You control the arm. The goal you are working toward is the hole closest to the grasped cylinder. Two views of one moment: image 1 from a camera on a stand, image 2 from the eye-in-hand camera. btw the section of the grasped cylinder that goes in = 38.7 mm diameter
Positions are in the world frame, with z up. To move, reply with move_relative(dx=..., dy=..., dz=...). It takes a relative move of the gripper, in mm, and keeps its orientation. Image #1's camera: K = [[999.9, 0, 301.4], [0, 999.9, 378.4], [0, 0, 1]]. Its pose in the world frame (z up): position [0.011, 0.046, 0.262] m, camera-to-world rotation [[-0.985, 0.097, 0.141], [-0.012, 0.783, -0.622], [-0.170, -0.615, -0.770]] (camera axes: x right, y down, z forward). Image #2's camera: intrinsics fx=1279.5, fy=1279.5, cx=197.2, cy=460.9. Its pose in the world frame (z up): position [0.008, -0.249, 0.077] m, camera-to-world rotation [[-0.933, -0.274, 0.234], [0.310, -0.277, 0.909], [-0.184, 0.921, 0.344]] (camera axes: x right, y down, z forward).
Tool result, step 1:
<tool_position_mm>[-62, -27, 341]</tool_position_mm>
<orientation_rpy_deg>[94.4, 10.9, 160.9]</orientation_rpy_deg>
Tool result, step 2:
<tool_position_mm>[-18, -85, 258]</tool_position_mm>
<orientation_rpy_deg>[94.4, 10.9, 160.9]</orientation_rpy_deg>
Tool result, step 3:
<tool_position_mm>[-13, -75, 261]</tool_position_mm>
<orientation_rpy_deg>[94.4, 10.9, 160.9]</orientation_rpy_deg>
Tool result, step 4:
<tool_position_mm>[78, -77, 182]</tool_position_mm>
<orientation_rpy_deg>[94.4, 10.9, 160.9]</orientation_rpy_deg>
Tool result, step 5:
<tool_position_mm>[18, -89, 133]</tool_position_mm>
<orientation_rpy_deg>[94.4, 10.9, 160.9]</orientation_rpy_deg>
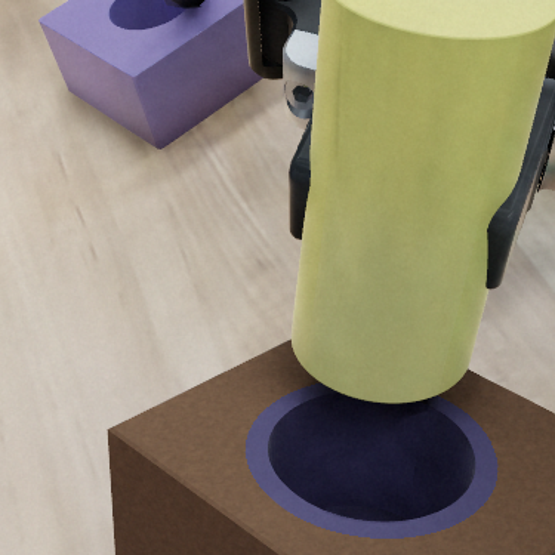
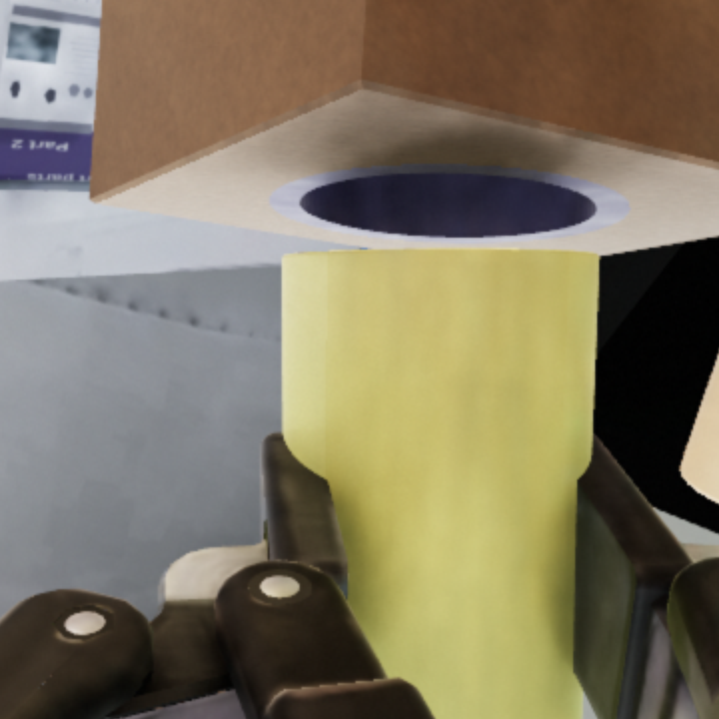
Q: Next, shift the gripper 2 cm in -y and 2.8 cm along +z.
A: move_relative(dx=0, dy=-20, dz=28)
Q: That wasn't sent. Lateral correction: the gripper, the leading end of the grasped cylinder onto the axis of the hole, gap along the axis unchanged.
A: move_relative(dx=1, dy=22, dz=8)
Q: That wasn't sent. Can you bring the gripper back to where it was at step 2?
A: move_relative(dx=-36, dy=4, dz=125)
